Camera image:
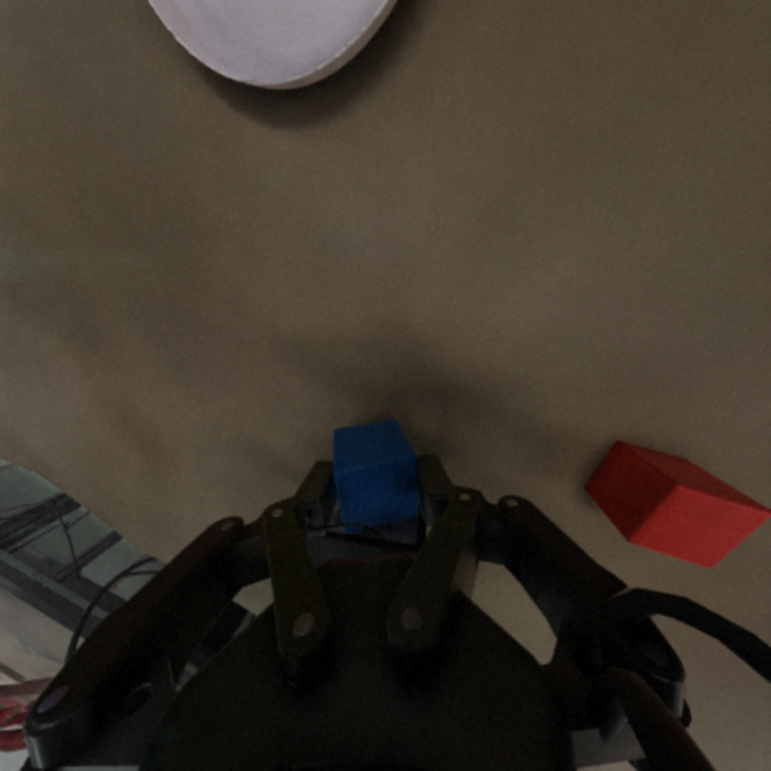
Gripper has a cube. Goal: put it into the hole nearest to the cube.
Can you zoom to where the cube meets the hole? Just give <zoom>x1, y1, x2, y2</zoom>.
<zoom>300, 410, 470, 580</zoom>
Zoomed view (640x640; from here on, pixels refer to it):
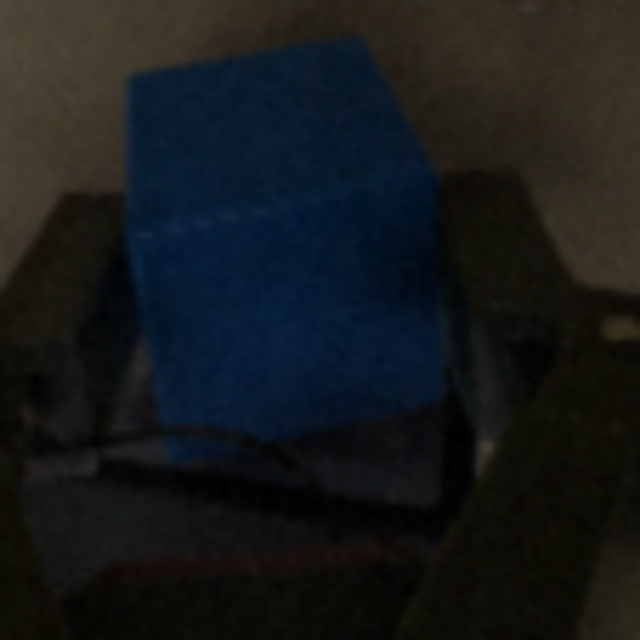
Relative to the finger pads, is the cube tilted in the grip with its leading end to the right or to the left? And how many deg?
0 degrees
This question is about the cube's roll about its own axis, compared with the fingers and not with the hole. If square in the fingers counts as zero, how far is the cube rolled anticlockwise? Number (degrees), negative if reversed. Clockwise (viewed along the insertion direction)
+10
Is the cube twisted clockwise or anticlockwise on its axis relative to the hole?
anticlockwise
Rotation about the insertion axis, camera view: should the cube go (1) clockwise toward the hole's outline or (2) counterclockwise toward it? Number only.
1
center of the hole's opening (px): (291, 334)
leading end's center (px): (288, 329)
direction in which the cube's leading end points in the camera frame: [0.07, 0.94, 0.34]
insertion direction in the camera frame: [0.05, 0.95, 0.31]
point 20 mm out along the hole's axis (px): (285, 252)
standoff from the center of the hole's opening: 0.003 m
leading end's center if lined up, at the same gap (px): (290, 320)
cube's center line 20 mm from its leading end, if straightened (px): (281, 245)
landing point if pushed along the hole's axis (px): (289, 342)
